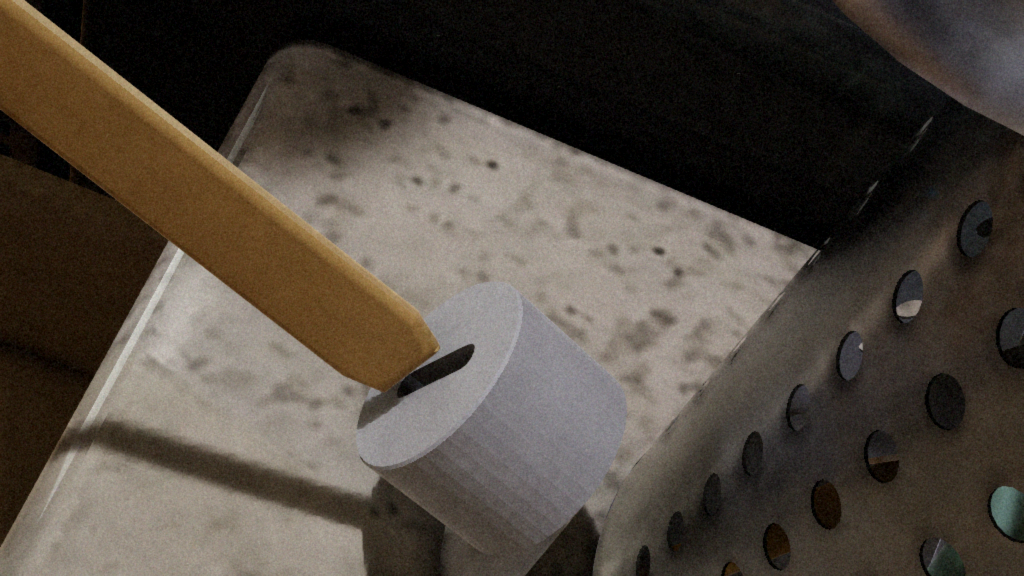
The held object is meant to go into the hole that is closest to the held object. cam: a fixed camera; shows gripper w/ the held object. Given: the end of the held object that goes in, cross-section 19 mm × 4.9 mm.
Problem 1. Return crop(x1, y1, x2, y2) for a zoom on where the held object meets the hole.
crop(150, 140, 540, 530)
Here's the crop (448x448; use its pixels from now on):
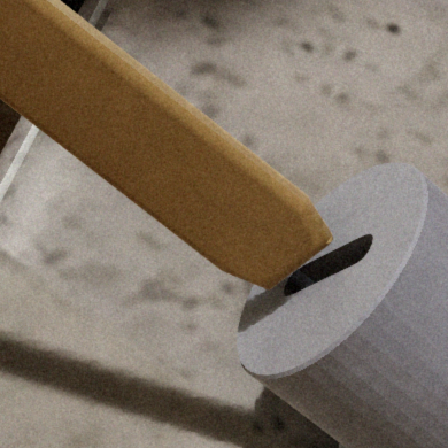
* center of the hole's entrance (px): (327, 265)
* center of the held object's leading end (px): (301, 263)
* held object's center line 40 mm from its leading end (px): (102, 100)
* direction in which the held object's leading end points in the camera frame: [0.68, 0.61, 0.42]
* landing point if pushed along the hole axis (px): (315, 274)
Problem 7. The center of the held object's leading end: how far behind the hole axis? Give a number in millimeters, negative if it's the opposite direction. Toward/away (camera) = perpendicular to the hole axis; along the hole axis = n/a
1.2
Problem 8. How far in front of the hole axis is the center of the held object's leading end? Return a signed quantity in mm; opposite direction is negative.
-1.2
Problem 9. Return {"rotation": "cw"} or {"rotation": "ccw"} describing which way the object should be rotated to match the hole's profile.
{"rotation": "cw"}
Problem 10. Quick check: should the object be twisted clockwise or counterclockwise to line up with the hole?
clockwise
